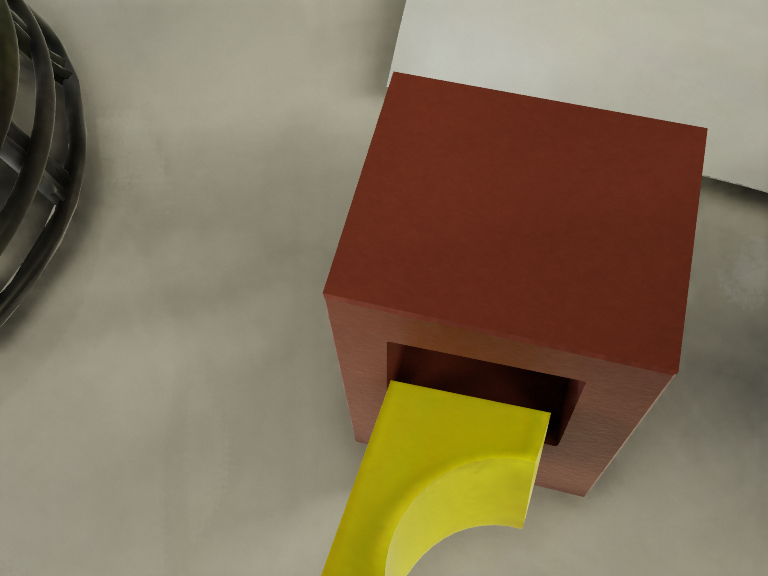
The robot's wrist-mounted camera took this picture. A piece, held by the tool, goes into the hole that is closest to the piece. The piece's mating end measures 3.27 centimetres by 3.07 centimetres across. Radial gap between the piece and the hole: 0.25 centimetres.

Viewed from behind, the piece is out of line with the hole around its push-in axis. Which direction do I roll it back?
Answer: Clockwise
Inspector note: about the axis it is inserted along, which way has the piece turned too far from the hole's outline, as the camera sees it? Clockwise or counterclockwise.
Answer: counterclockwise
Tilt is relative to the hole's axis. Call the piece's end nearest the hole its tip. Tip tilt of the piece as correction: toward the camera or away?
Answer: As correction, the tip should be tilted 9° toward the camera.
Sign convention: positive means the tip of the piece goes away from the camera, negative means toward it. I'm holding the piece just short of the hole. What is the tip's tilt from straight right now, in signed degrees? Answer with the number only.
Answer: 9
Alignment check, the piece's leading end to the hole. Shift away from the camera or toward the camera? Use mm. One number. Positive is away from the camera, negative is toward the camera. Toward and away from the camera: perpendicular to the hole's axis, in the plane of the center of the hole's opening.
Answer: -10
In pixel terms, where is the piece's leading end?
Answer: (465, 430)
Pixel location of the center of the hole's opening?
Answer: (476, 396)
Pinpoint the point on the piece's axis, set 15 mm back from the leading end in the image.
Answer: (444, 500)
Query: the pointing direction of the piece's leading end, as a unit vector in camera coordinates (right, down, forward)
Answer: [0.30, -0.78, 0.55]
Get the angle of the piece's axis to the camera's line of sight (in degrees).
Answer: 63
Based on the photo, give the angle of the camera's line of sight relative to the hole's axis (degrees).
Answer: 70
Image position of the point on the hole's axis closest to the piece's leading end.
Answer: (472, 415)
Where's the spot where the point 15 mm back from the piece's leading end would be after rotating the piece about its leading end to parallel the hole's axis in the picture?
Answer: (448, 505)
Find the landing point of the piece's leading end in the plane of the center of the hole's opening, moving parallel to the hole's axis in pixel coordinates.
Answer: (469, 411)
